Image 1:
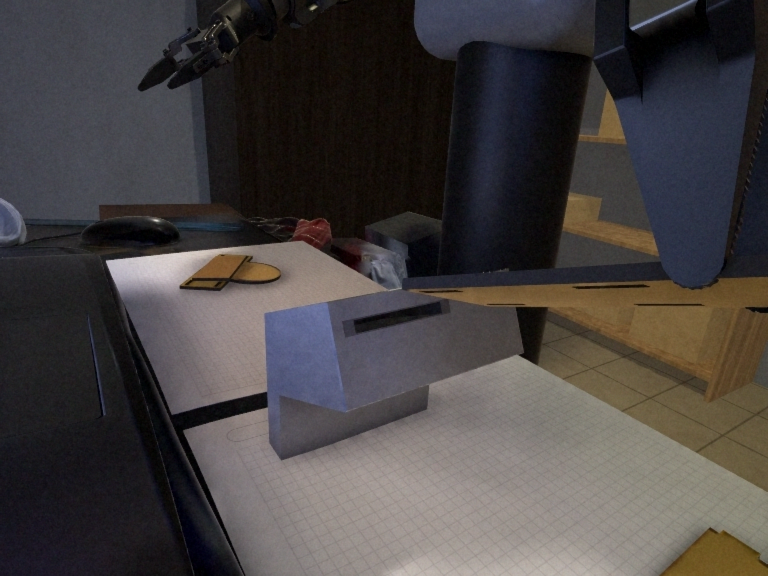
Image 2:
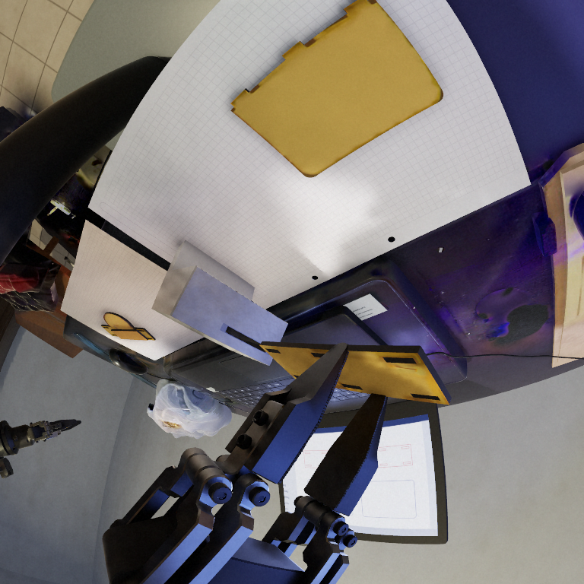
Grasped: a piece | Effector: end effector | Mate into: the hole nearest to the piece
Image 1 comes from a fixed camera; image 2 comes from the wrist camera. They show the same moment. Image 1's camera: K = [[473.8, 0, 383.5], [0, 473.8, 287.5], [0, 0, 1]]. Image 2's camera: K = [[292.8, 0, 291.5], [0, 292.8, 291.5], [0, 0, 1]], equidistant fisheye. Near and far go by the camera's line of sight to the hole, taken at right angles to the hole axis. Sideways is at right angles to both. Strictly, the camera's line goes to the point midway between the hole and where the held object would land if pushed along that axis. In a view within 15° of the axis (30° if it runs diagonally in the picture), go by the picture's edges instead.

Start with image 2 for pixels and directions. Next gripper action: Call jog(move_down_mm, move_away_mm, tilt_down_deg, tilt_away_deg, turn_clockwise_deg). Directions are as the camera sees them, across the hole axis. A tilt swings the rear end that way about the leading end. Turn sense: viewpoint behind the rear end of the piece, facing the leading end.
jog(-6.7, -5.4, 6, 5, -17)
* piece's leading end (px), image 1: (448, 293)
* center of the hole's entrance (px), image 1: (400, 316)
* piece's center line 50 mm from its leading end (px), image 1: (634, 289)
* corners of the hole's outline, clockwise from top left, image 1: (353, 320), (439, 301), (442, 313), (355, 333)
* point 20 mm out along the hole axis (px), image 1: (436, 313)
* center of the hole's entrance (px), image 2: (247, 340)
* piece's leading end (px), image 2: (279, 361)
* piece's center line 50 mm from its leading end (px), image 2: (337, 369)
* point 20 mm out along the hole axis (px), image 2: (262, 344)
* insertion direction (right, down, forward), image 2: [-0.62, -0.01, 0.79]
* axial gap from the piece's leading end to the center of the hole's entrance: 35 mm
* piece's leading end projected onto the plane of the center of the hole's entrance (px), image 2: (250, 351)
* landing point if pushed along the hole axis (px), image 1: (382, 302)
